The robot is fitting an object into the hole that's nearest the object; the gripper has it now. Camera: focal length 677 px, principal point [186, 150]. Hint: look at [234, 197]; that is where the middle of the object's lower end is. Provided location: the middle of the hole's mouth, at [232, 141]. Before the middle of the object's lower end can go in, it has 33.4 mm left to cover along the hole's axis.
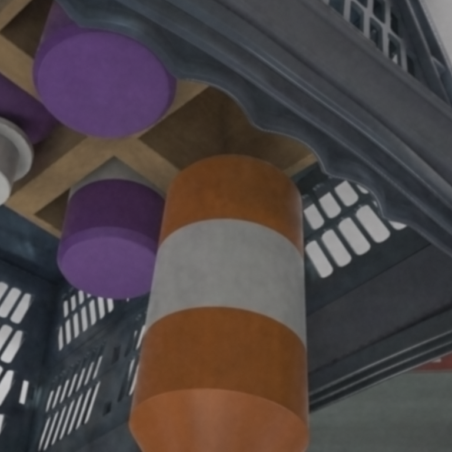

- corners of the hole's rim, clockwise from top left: [137, 137], [240, 61], [328, 144], [226, 206]
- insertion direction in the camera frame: [0.03, -0.67, 0.74]
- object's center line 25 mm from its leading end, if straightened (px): [236, 264]
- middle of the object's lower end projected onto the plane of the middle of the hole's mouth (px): [231, 125]
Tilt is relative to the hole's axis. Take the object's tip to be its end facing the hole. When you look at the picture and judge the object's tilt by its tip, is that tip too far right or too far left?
The tip is too far right.
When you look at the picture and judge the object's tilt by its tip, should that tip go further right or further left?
The tip should go further left.
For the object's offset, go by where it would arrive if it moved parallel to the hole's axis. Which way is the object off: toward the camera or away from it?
Toward the camera, 6.8 mm.
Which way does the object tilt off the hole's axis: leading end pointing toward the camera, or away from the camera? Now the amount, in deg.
toward, 1 deg
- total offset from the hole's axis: 6.8 mm
